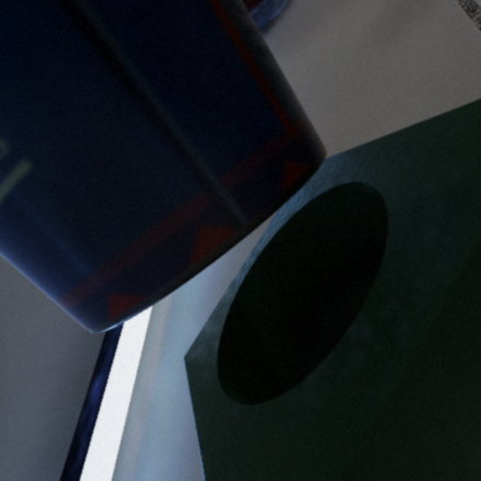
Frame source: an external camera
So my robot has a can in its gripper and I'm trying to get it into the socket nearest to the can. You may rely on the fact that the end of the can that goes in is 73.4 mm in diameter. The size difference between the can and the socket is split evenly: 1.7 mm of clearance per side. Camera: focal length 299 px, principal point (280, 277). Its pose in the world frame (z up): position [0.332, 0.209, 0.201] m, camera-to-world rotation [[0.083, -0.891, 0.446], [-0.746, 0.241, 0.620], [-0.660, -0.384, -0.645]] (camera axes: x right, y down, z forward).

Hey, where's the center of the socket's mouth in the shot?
(285, 281)
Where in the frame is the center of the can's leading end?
(211, 234)
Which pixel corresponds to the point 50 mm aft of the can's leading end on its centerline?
(61, 48)
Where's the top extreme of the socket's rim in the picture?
(350, 182)
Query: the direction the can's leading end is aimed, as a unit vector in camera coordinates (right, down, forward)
[0.56, 0.75, 0.35]
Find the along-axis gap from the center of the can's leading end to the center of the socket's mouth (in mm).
28.1 mm
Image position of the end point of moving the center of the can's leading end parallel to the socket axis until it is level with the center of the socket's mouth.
(288, 285)
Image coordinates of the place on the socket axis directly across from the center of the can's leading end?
(210, 232)
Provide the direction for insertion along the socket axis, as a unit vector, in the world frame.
[-0.21, -0.20, -0.96]
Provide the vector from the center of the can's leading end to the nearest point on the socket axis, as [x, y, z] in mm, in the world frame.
[2.5, 2.8, -1.1]
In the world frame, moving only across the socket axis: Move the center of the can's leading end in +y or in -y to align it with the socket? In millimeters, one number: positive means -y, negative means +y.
-2.8
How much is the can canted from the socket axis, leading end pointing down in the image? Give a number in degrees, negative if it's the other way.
18
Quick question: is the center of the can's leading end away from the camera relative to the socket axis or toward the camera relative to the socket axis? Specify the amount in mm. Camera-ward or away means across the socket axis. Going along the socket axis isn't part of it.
Toward, 3.9 mm
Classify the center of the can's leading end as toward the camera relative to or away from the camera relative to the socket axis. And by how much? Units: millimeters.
Toward, 3.9 mm
